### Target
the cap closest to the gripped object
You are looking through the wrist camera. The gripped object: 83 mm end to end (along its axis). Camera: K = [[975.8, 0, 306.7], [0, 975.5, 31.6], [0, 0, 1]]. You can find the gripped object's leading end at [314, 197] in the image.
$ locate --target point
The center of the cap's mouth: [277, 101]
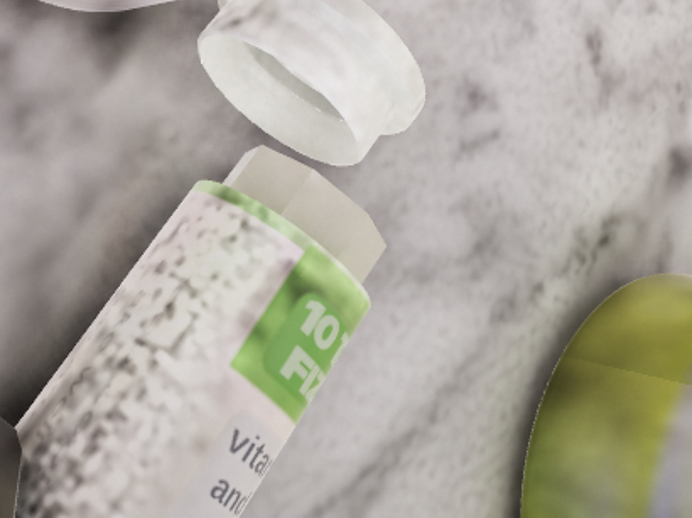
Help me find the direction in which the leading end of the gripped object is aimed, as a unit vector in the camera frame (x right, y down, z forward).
[0.56, -0.73, 0.39]

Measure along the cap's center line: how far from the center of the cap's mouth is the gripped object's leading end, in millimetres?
6.6 mm

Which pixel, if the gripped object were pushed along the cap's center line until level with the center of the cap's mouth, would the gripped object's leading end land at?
[340, 161]

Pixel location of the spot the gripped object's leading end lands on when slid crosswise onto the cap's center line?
[249, 137]

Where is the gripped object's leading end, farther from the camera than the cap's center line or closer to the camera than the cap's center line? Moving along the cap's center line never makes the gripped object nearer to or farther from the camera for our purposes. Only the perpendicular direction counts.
farther

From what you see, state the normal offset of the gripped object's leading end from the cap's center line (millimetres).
12.9
